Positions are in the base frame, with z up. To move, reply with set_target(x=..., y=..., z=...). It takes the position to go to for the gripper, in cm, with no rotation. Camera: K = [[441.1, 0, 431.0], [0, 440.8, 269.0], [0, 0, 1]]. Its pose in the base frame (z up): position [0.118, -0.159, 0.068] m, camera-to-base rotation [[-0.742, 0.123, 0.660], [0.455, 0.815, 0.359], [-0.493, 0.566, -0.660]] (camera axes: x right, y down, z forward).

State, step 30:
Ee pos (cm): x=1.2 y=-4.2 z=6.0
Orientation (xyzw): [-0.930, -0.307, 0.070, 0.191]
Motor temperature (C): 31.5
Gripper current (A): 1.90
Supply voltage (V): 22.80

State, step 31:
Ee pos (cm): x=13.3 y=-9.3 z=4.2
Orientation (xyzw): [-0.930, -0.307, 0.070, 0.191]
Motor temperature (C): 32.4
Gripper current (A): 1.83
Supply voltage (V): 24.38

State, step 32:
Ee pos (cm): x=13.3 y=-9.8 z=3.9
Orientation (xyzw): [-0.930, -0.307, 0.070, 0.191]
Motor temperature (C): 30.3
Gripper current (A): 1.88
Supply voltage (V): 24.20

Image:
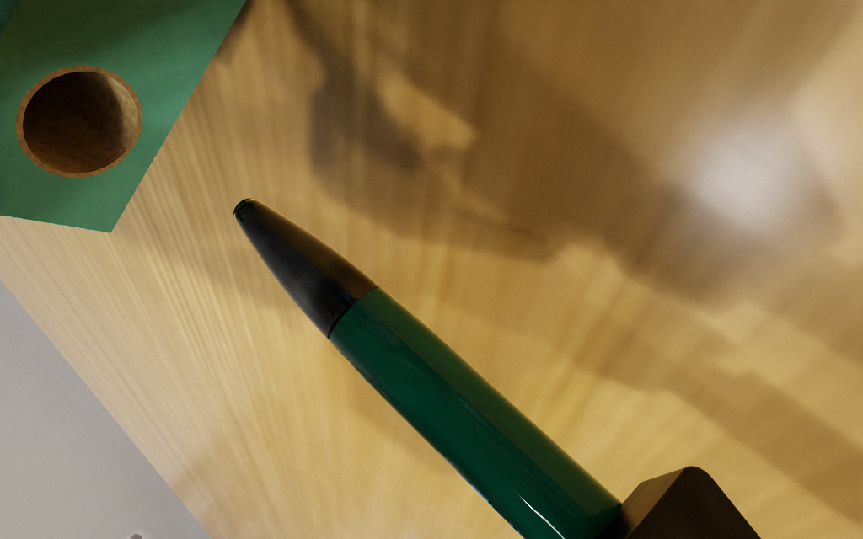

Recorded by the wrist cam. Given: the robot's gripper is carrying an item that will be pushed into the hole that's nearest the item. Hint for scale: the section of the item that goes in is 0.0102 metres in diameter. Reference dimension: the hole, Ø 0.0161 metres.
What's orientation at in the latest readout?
[-0.930, -0.307, 0.070, 0.191]
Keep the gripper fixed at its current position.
set_target(x=13.3, y=-9.8, z=3.9)
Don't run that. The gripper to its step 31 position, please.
set_target(x=13.3, y=-9.3, z=4.2)
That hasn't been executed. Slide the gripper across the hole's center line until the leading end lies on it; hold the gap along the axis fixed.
set_target(x=13.4, y=-9.7, z=4.1)
